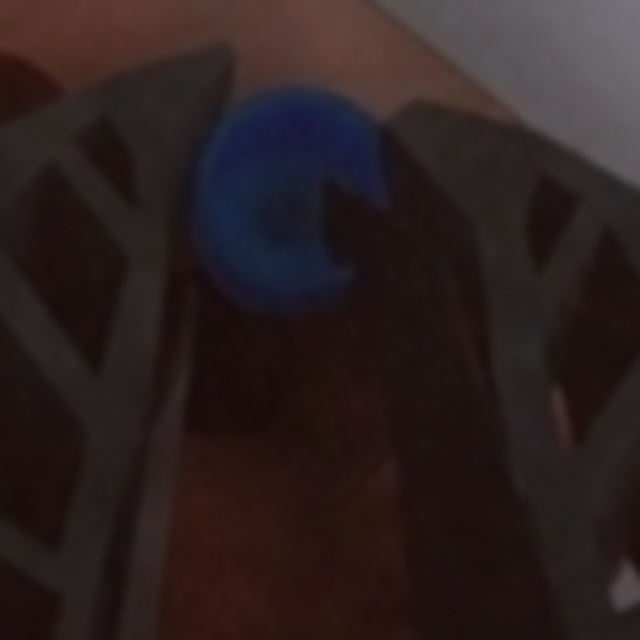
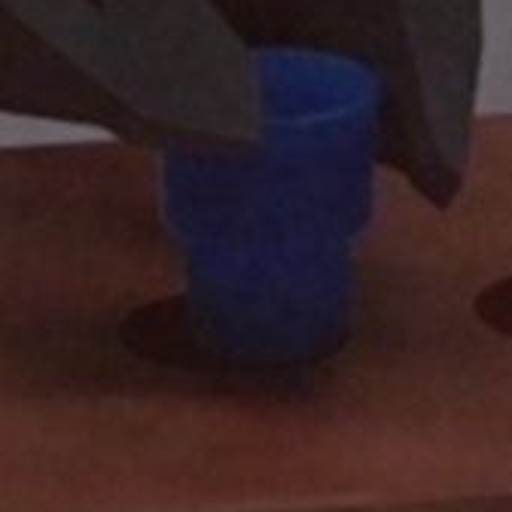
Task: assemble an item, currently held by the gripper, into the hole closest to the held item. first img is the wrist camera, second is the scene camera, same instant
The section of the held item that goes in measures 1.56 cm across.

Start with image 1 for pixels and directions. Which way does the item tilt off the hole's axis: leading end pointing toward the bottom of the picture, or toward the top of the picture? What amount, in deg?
0°

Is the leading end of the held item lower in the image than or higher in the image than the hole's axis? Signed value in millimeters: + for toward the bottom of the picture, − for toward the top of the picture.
-7.2

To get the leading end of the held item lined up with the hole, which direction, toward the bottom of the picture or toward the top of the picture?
Down

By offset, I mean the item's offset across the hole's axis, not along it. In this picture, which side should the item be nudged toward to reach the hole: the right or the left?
It should be nudged toward the left.

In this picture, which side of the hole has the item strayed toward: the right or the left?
It has strayed toward the right.

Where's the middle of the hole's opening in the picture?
(216,335)

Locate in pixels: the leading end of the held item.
(269,249)

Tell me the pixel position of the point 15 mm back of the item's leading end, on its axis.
(294,203)

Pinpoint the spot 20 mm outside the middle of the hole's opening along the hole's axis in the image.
(241,285)

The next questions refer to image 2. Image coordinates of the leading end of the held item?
(268,339)

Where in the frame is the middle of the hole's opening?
(234,330)

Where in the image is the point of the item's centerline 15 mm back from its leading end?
(267,145)

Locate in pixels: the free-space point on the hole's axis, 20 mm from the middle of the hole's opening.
(232,73)

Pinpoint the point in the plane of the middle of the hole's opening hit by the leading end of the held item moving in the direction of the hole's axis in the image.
(268,369)

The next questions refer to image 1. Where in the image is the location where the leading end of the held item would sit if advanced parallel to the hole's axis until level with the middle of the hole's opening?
(266,256)

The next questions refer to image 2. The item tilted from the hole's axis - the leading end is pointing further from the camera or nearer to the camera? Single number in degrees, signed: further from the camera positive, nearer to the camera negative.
1

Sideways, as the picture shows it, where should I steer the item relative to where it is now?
Further left

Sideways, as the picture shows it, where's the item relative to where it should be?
Too far right
